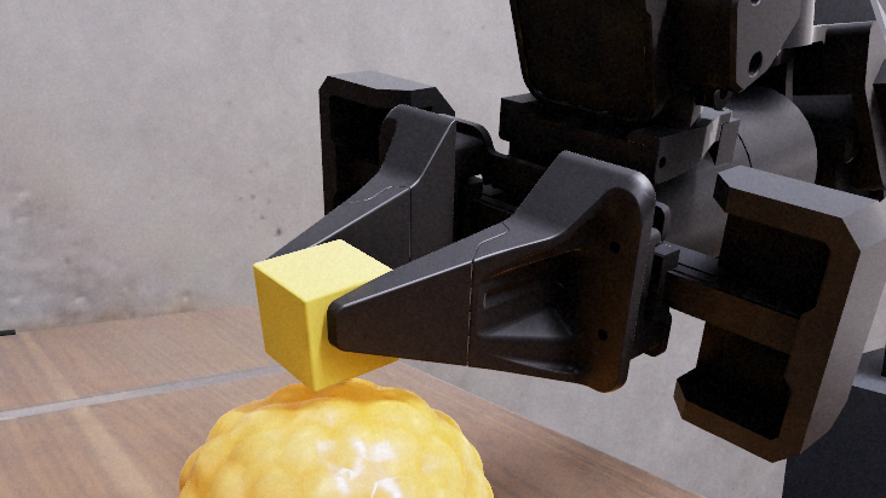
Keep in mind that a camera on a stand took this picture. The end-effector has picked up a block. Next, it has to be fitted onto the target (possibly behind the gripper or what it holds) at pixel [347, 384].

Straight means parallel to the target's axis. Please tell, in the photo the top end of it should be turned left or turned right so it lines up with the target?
right
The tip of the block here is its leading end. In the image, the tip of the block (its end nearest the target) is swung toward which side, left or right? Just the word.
right
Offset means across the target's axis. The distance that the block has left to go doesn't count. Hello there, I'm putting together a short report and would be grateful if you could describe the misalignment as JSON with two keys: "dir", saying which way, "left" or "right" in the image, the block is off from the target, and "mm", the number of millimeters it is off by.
{"dir": "left", "mm": 3.7}
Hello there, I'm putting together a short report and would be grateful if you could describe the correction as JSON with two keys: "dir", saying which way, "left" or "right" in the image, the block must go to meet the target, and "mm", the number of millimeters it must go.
{"dir": "right", "mm": 3.7}
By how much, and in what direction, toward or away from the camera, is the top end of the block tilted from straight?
15° toward the camera
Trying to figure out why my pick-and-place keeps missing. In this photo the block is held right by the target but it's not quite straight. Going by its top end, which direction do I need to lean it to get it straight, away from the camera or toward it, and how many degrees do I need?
Away from the camera, 15°
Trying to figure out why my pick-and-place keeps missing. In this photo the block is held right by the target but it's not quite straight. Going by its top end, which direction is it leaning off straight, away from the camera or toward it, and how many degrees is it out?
Toward the camera, 15°
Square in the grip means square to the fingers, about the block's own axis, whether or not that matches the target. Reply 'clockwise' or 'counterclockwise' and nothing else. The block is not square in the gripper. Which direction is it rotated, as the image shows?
clockwise
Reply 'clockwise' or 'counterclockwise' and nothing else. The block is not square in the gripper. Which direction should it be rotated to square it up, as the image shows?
counterclockwise
